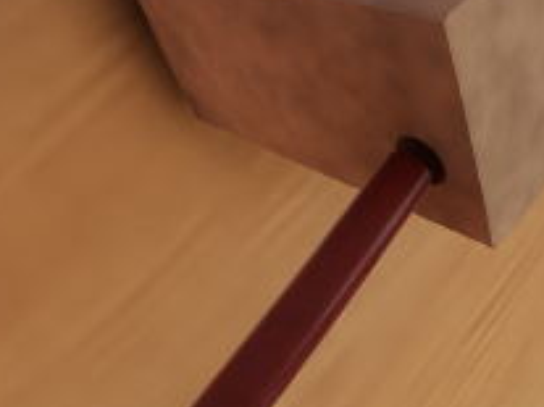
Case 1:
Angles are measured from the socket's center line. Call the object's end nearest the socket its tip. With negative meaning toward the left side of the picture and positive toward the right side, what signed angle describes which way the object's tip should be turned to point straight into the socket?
+7°
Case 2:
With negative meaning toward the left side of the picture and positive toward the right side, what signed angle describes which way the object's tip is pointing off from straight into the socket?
-7°
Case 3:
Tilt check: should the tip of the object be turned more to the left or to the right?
right
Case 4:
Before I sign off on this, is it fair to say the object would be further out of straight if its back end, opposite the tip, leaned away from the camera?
No
